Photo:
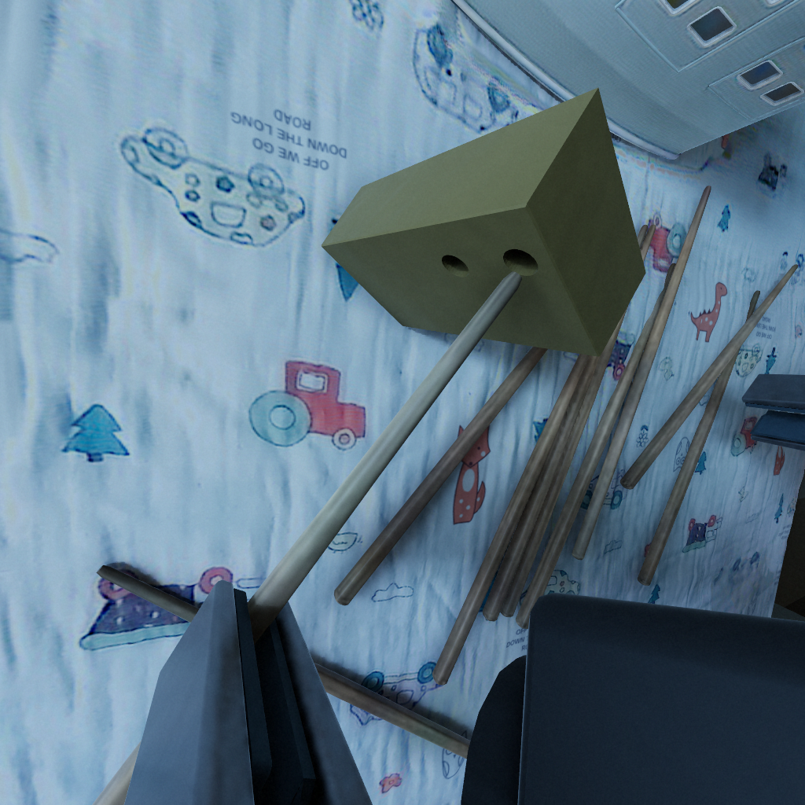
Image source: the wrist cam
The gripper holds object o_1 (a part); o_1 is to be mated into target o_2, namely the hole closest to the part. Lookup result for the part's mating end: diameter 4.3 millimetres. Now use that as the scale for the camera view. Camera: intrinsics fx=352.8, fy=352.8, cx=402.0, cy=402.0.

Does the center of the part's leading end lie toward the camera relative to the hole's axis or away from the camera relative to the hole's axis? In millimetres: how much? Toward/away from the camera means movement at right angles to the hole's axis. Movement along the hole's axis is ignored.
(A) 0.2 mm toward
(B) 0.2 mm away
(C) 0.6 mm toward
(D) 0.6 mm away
C

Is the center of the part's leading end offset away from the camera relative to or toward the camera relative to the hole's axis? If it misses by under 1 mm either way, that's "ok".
ok

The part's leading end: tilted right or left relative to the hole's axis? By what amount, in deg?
Right, 6.4°

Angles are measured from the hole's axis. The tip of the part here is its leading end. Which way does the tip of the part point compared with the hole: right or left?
Right

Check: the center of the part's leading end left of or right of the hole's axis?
Right

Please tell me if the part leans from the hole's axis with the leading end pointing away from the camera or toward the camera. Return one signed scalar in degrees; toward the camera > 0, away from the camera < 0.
+10.3
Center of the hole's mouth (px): (520, 262)
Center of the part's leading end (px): (516, 275)
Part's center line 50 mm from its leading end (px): (369, 468)
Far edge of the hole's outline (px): (514, 272)
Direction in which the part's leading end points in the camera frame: [0.60, -0.79, -0.07]
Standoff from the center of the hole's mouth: 3.2 mm
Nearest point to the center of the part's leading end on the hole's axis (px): (512, 275)
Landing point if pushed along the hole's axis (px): (524, 263)
